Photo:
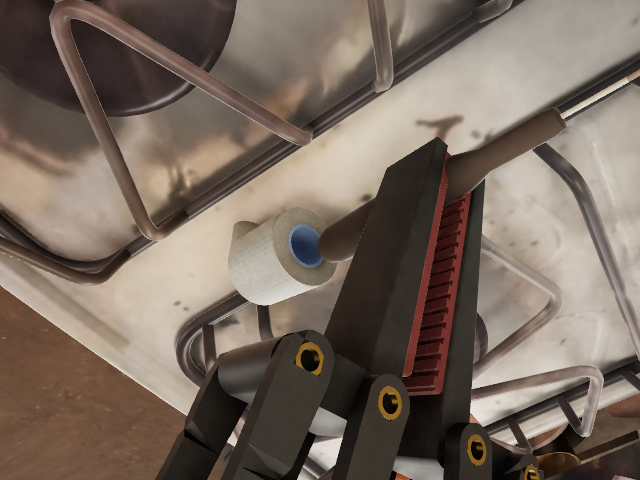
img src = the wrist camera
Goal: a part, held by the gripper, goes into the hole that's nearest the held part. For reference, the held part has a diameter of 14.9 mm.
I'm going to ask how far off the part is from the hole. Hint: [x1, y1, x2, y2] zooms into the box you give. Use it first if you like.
[260, 200, 400, 340]
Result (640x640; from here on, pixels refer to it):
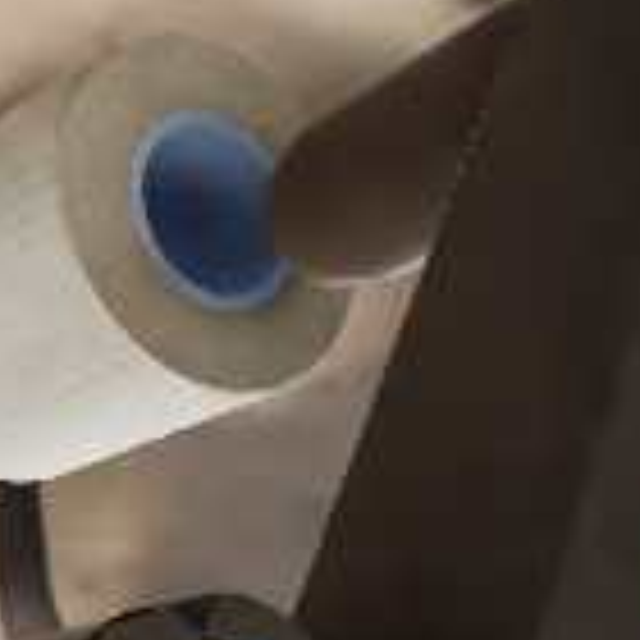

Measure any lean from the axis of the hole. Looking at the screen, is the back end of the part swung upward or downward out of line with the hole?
upward

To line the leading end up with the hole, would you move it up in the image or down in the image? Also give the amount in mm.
4.8 mm up

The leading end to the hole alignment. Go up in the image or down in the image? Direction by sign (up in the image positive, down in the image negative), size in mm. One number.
4.8

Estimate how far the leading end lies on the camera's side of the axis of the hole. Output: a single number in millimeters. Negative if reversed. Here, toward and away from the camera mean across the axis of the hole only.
2.5

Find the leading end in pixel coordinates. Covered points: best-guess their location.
(309, 223)

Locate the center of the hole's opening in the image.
(215, 209)

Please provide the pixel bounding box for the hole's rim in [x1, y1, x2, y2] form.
[141, 123, 285, 296]

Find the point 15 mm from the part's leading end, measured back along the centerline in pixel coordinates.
(420, 160)

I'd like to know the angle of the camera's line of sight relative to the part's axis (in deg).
45

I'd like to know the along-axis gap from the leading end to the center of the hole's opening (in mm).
12.6

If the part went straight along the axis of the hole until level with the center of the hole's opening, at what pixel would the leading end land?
(220, 264)

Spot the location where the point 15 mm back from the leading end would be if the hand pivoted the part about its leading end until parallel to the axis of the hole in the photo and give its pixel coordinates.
(427, 169)

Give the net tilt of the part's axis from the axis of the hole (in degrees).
3
